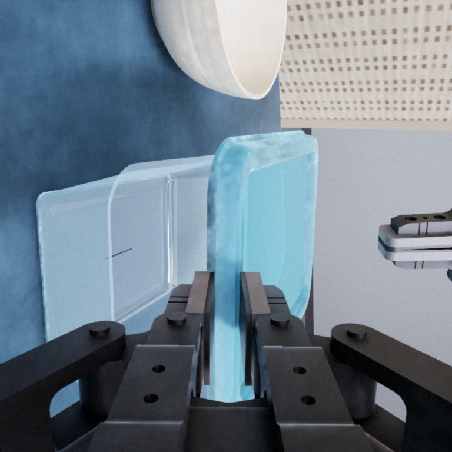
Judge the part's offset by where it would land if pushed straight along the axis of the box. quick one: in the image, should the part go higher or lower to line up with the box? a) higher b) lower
b
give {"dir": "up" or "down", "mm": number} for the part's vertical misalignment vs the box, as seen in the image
{"dir": "up", "mm": 12}
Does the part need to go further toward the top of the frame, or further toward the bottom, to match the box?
Further toward the bottom
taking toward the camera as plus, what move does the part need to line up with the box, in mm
+4 mm
